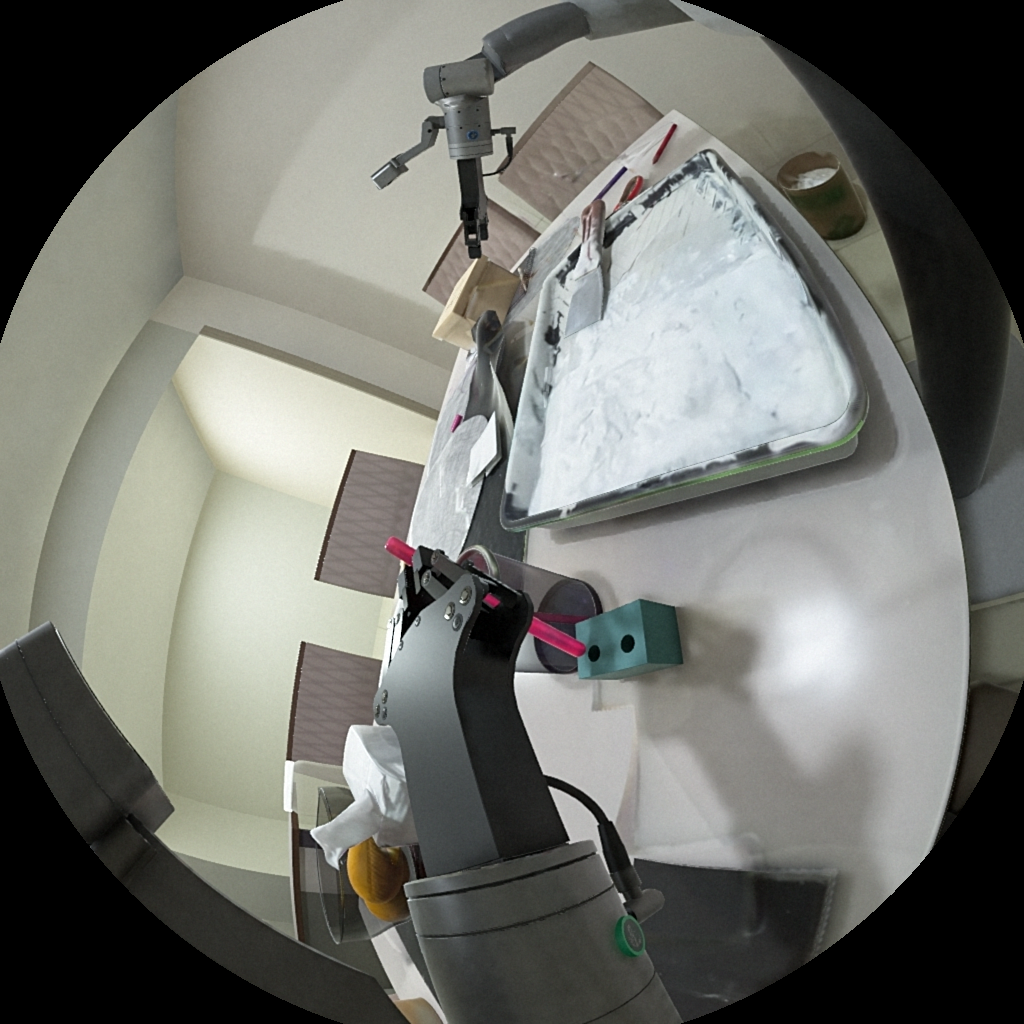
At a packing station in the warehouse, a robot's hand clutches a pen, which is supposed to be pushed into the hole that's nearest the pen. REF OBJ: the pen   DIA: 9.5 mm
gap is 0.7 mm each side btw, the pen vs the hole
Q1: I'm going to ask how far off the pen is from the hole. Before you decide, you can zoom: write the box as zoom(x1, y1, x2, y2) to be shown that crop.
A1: zoom(520, 600, 620, 700)
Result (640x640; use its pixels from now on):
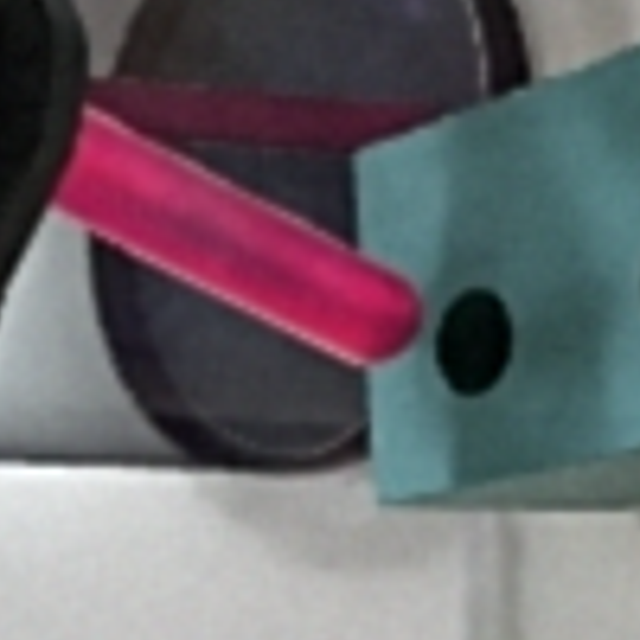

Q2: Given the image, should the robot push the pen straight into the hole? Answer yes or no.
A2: No. Swing the pen's tail end 17.5° toward the bottom of the picture and 7.5° to the near side, pivoting on its leading end. Move the pen 0.7 mm toward the bottom of the picture and 3.0 mm to the near side. Then push it straight in.
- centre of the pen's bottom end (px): (398, 328)
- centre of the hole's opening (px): (473, 342)
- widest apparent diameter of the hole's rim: 110 px
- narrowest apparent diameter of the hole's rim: 78 px
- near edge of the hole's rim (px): (513, 345)
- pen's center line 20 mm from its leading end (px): (239, 247)
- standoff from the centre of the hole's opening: 7.4 mm
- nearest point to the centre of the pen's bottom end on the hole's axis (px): (418, 337)
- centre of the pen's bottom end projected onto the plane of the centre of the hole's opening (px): (453, 333)
